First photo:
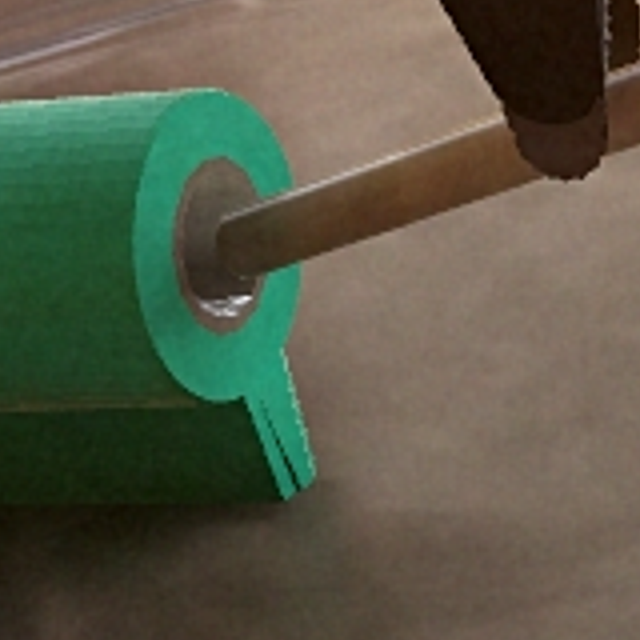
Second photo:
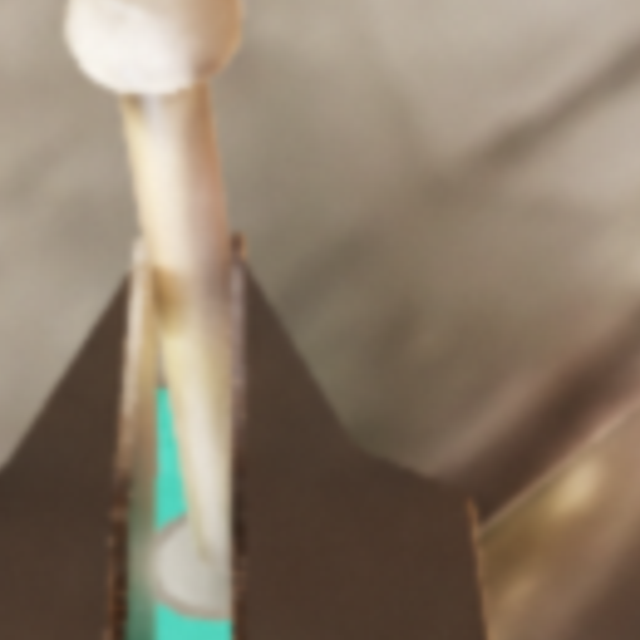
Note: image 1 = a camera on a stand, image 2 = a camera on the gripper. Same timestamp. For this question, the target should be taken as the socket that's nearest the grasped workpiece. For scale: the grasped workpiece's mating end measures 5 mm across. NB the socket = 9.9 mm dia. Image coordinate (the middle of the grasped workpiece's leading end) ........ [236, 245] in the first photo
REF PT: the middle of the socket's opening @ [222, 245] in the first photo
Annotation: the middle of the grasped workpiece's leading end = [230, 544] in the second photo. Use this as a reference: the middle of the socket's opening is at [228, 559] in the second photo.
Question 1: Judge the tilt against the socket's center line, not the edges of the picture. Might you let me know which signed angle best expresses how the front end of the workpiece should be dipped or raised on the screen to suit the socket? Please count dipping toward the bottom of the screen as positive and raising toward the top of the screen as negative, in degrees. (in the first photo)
-13.4°

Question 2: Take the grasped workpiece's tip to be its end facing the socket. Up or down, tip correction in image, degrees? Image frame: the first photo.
Up 13.4°

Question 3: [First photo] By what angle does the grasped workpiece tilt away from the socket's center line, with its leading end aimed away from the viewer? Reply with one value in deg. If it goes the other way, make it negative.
6.9

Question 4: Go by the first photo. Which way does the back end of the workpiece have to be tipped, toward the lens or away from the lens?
Away from the lens
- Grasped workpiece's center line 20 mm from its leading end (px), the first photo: [476, 161]
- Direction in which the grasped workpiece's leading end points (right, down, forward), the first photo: [-0.87, 0.31, 0.38]
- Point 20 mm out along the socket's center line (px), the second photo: [195, 322]
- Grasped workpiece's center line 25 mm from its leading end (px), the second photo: [197, 314]
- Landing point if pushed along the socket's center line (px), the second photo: [232, 559]
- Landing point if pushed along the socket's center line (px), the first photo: [220, 246]

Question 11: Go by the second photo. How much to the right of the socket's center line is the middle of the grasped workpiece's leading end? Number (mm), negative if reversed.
0.3
